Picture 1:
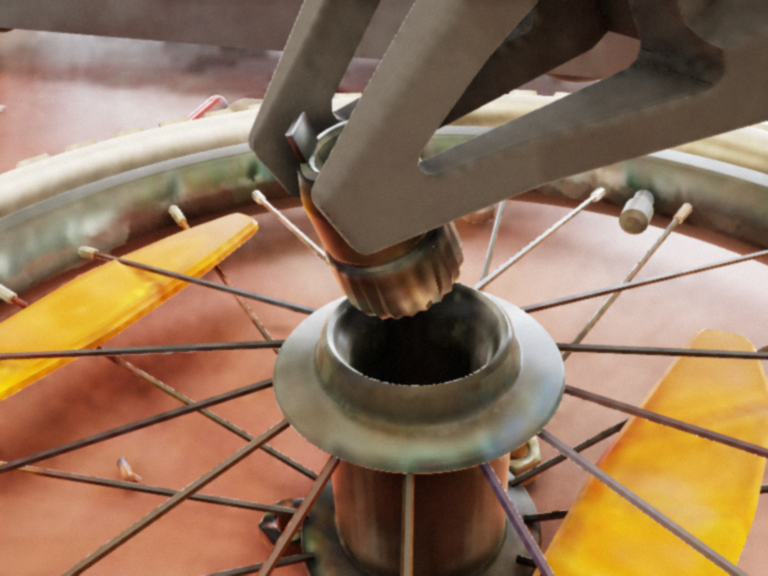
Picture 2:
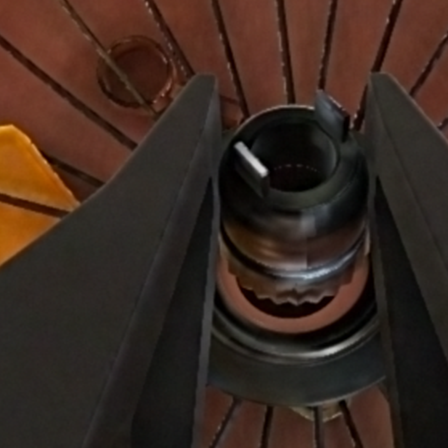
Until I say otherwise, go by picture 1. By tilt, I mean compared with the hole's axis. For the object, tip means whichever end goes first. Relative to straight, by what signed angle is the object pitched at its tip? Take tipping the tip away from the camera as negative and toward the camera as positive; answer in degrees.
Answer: -13°

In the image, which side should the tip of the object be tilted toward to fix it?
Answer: Left

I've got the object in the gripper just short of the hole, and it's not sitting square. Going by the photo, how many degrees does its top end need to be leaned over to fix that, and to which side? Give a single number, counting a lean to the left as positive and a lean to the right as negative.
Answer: -18°

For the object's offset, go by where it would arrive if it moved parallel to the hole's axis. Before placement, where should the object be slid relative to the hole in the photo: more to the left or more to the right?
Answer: It should be slid more to the right.

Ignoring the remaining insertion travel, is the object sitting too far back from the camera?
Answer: No.
